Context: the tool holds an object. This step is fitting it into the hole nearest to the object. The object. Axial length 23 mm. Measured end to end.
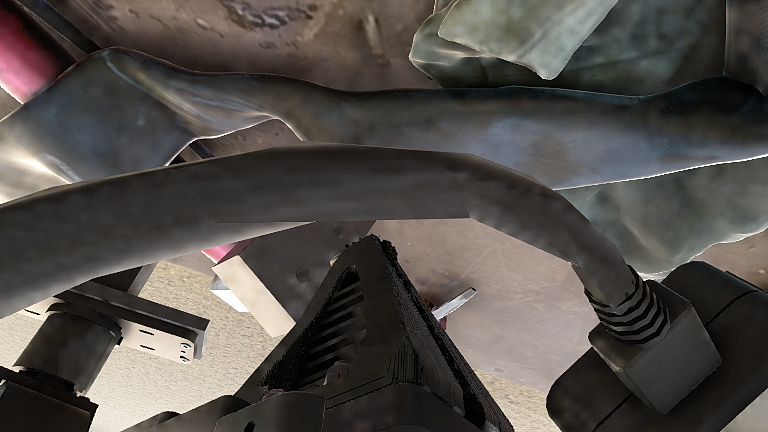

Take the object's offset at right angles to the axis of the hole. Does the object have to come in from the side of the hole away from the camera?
No
